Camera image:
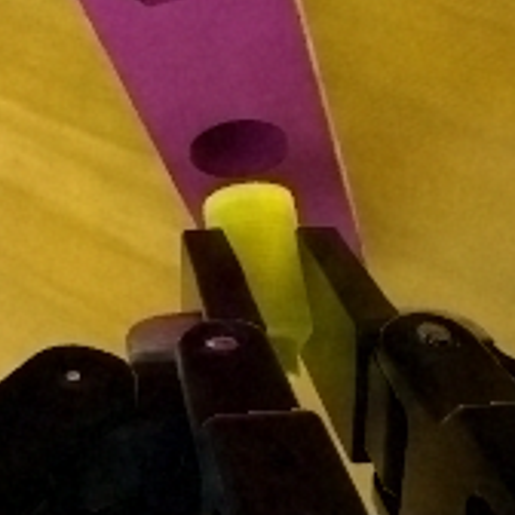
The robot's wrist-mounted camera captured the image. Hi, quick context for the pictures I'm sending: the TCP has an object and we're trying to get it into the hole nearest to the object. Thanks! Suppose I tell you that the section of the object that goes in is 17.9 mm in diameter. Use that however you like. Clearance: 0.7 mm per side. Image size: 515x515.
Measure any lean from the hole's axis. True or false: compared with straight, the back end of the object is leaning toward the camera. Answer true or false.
false
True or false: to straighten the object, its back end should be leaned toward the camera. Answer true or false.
true
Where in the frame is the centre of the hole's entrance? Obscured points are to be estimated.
(239, 150)
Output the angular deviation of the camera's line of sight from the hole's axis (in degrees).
56 deg
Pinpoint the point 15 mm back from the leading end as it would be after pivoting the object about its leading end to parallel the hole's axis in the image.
(258, 277)
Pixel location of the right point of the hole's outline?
(290, 143)
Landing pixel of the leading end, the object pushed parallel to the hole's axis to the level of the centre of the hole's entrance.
(239, 145)
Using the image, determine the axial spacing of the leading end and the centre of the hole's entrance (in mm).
12.6 mm
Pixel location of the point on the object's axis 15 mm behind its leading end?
(258, 281)
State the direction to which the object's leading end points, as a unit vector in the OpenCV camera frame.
[-0.03, -0.84, 0.54]
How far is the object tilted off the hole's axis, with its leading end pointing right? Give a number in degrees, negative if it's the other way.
1
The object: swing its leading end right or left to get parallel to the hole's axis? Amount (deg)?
left, 1 deg
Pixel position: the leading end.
(247, 202)
